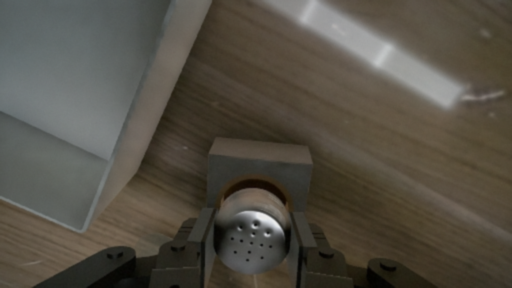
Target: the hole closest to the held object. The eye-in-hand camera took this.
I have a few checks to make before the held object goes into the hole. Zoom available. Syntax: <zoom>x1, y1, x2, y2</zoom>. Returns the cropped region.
<zoom>180, 148, 320, 288</zoom>
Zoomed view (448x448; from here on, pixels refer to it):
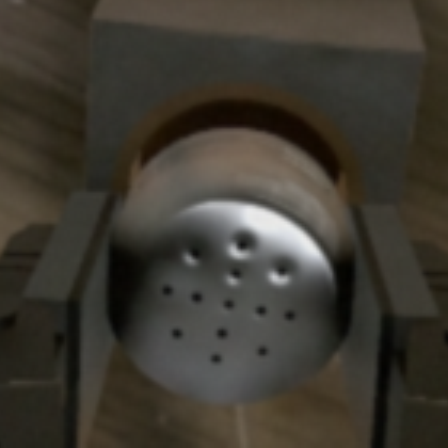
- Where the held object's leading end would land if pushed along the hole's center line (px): (238,176)
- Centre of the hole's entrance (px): (237,195)
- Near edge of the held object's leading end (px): (241,128)
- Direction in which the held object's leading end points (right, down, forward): [0.02, -0.20, 0.98]
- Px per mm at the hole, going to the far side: 5.3
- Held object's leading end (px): (233,236)
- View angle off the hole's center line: 32.0 deg
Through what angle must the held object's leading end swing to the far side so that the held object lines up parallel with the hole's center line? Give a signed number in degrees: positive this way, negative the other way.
-9.7
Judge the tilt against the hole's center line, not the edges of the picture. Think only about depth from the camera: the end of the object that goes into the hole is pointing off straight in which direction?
Away from the camera
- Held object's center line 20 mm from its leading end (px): (229,302)
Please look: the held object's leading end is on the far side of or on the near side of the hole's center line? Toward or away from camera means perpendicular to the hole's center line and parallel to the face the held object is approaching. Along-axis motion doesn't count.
Near side
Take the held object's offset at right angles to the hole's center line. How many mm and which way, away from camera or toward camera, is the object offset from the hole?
3.7 mm toward the camera.
